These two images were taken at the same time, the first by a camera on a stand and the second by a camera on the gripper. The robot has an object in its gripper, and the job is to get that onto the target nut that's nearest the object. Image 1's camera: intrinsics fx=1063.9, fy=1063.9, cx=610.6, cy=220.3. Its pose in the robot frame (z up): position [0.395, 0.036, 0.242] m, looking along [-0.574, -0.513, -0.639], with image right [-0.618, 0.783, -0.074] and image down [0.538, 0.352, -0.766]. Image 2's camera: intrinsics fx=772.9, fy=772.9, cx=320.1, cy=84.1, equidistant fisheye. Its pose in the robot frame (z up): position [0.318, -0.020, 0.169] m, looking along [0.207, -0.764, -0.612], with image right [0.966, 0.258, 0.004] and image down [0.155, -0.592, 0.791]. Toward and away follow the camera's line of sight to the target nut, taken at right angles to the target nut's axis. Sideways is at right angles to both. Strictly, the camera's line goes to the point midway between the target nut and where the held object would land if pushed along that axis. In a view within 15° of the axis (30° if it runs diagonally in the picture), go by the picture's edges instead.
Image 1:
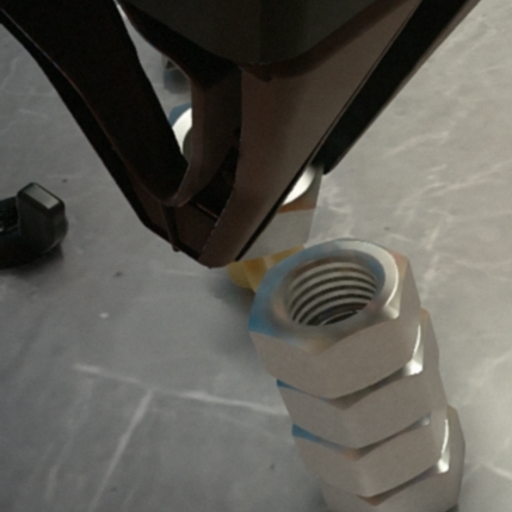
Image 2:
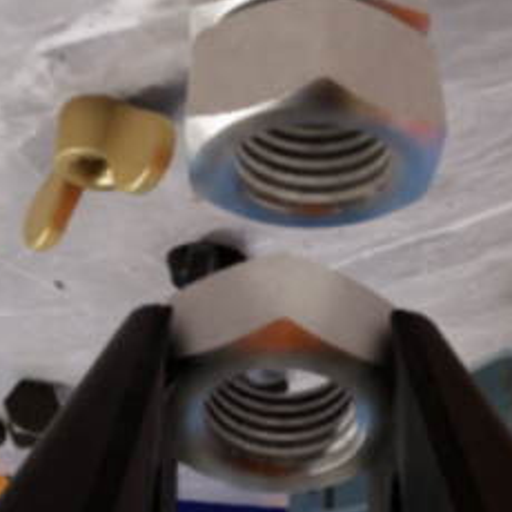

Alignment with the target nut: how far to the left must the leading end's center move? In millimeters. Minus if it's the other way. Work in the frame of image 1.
-8.5
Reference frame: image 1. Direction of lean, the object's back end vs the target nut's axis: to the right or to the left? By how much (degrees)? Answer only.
right, 16°
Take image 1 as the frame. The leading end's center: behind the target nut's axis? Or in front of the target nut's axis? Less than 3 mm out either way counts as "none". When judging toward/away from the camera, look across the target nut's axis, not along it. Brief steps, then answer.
Image 1: leading end at (237, 199), target nut at (329, 286)
Image 2: leading end at (279, 342), target nut at (311, 175)
Let g be the gap along the axis, d the offset away from image 1's camera, and s the offset to the right in image 1
s ≈ -8.5 mm
In image 1 it looks 17.3 mm out along the axis: 0.77 g + 0.64 d + 0.02 s = 17.3
In image 2 it looks -3.3 mm across the axis (right is positive): -0.65 d - 0.76 s = -3.3
Solving: g = 10.2 mm, d = 15.0 mm
=> behind
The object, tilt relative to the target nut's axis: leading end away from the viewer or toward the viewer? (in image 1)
away
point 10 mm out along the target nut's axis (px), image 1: (313, 237)
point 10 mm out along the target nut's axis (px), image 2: (310, 275)
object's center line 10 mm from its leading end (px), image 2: (278, 413)
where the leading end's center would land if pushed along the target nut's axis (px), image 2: (281, 252)
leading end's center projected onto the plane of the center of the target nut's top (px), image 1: (257, 249)
